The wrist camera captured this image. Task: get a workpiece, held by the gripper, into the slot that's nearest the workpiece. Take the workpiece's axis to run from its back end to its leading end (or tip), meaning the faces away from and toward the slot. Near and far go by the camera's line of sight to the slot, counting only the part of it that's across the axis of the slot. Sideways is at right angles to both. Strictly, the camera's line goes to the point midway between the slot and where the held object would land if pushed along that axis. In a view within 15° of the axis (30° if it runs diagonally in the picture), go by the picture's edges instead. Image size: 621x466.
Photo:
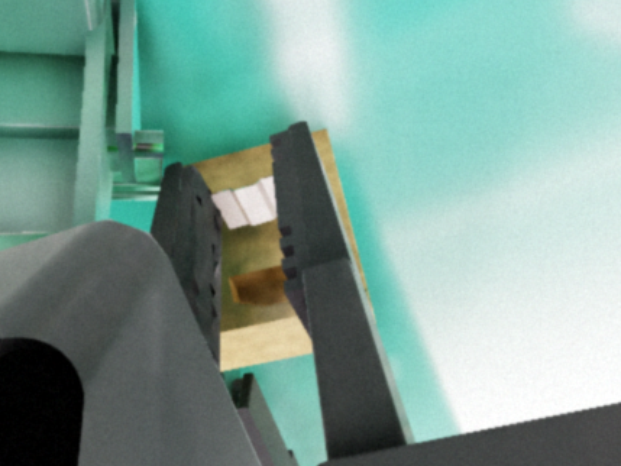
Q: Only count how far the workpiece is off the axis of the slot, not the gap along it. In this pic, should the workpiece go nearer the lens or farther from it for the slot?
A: Nearer
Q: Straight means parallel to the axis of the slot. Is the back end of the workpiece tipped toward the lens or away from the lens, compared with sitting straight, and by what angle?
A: Away from the lens, 13.6°
